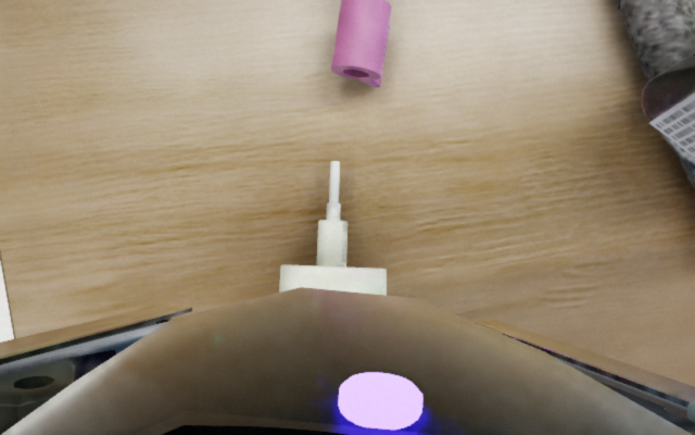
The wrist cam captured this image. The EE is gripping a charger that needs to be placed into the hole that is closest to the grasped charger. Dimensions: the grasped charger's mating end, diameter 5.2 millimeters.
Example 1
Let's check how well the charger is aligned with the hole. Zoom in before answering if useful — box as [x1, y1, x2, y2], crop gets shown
[230, 40, 440, 250]
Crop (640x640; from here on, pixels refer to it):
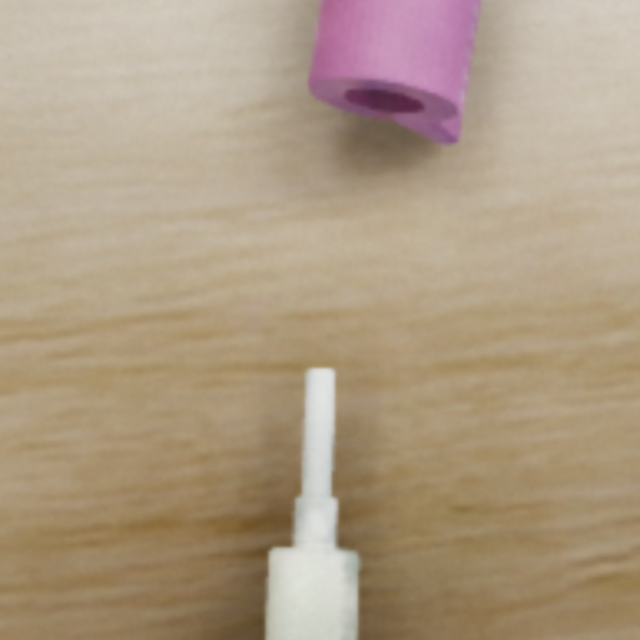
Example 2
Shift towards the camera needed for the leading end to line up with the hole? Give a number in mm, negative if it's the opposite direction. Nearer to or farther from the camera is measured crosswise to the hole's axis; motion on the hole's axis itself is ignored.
+2
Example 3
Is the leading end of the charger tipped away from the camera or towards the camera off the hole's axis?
Away
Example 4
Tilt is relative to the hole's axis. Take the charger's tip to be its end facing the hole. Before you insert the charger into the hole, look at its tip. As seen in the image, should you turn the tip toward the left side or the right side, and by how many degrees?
The right side, 6 degrees
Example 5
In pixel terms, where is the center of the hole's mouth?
[383, 101]
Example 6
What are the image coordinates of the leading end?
[320, 372]
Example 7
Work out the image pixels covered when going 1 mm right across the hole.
8.0
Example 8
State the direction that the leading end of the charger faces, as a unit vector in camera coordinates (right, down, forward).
[0.03, -0.98, 0.20]
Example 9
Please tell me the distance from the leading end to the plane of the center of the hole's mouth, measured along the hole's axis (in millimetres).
34
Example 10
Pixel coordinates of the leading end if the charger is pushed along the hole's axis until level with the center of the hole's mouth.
[362, 102]
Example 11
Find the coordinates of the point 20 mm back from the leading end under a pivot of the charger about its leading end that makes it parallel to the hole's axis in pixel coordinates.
[297, 526]
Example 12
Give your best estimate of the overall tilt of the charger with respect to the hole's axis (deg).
16
